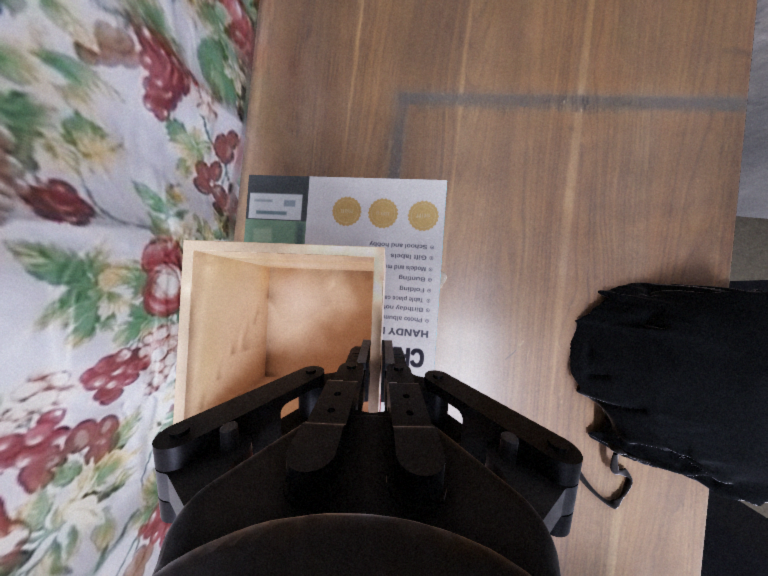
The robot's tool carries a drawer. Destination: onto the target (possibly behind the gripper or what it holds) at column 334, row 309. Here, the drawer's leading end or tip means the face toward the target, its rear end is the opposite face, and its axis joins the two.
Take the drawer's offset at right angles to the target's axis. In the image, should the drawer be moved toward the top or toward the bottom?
Top

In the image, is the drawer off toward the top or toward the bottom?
Bottom

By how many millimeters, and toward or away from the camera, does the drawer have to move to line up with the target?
7.8 mm toward the camera.

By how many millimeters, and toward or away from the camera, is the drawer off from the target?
7.8 mm away from the camera.

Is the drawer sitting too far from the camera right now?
Yes

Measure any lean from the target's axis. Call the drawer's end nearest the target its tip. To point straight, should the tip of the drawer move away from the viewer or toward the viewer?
toward

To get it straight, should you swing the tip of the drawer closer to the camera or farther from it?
closer

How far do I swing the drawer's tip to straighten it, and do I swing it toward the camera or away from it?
4°, toward the camera

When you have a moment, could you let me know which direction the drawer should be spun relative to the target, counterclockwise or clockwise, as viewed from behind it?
Clockwise

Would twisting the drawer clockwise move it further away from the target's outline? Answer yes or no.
No
